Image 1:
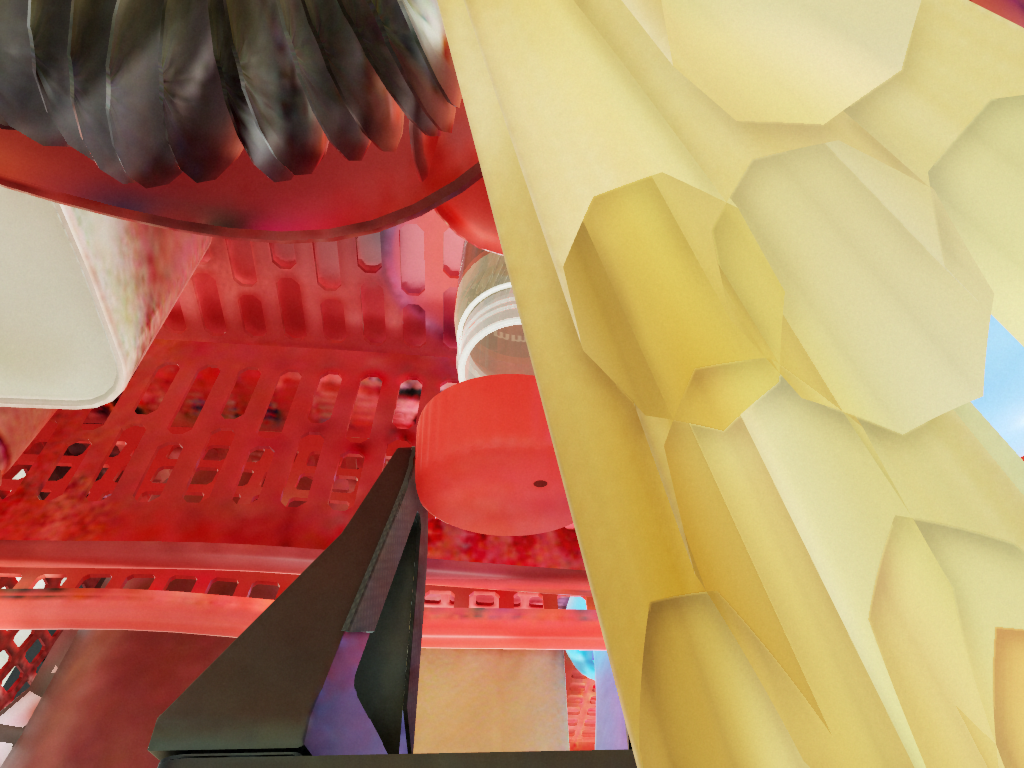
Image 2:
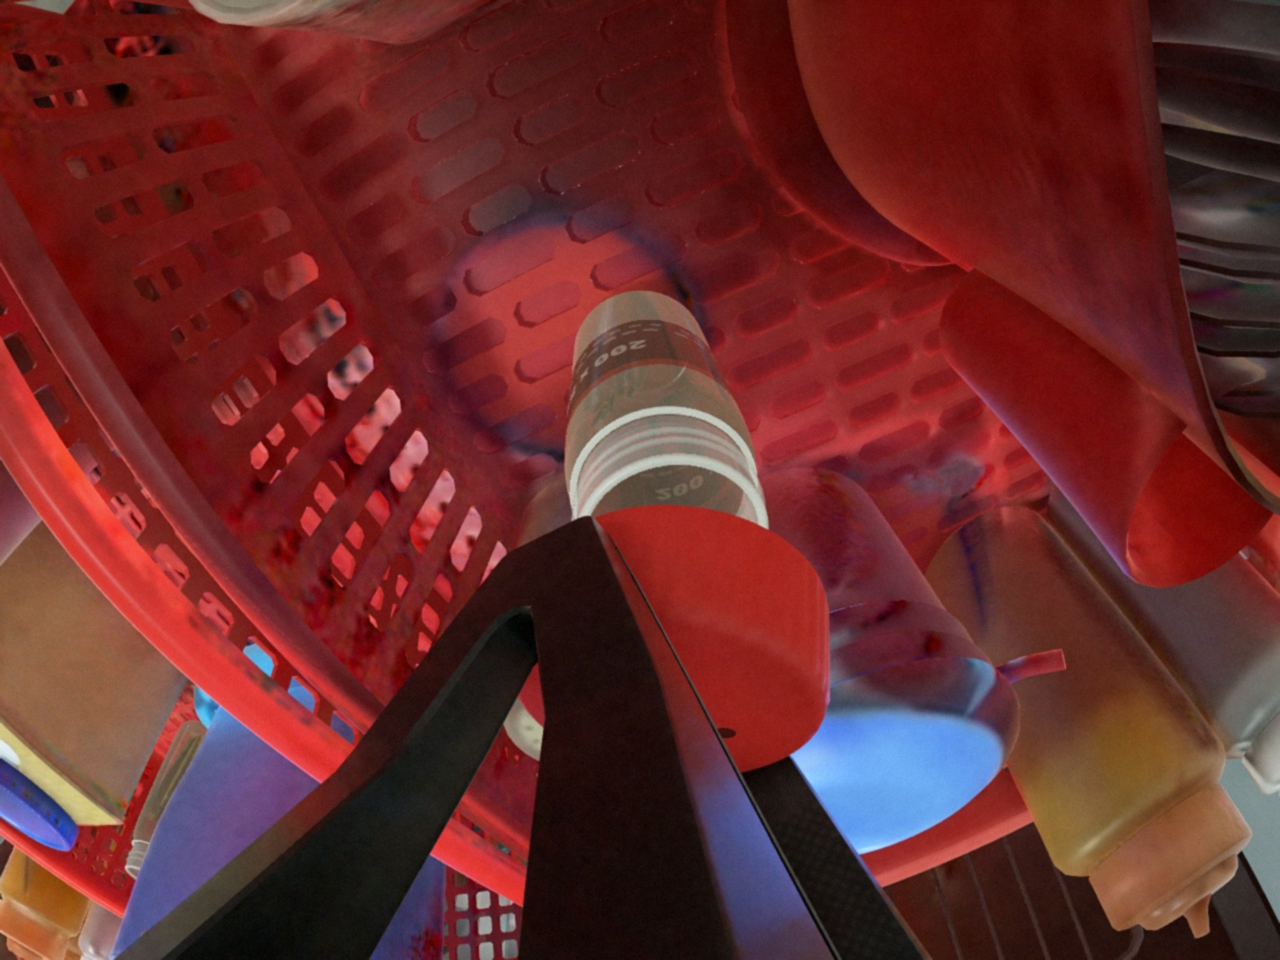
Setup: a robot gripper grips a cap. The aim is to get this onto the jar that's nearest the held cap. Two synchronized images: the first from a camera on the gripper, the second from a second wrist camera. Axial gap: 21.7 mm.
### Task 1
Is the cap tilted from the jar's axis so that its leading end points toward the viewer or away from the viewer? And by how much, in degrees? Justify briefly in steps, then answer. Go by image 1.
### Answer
Leading end at [510, 431]
10 mm back along its center line: [510, 468]
If it were straight, that would be at [509, 461]
The difference has a component of 8.0 px away from the viewer
At about 3.26 px/mm, that's 8.0 / 3.26 = 2.5 mm
Its rear end leans asin(2.5 / 10) = 14° that way, so its leading end points toward the viewer
So: 14 degrees toward

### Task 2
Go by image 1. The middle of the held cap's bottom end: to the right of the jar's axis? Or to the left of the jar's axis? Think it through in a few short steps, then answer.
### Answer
Leading end at [510, 431], jar at [524, 375]
Gap along the axis ≈ 21.7 mm
Pushed straight on, it lands at [511, 375]
Its miss has a component of 13.5 px to the left
Scale that way ≈ 3.92 px/mm
Offset = 13.5 / 3.92 = 3.4 mm
So: Left

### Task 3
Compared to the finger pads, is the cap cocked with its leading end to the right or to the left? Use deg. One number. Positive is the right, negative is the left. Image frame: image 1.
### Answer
0

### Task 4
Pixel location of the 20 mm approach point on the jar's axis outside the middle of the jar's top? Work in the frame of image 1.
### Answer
[525, 427]

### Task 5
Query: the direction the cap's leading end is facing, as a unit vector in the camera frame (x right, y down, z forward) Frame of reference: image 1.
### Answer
[0.00, -0.79, 0.62]

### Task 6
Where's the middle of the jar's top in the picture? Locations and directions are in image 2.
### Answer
[673, 542]

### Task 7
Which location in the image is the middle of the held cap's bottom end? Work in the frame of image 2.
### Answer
[679, 615]

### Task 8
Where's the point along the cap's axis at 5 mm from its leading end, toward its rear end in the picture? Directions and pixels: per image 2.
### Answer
[676, 642]

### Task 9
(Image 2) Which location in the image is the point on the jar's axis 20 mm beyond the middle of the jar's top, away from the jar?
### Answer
[687, 621]

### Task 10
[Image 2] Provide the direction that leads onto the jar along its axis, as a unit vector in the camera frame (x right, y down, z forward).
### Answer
[-0.06, -0.52, 0.85]

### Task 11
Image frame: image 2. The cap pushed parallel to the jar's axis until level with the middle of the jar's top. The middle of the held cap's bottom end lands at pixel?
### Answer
[665, 527]

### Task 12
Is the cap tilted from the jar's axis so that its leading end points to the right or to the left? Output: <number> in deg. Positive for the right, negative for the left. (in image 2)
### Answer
+13

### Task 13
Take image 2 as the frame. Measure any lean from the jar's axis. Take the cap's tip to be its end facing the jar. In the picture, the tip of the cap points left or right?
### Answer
right
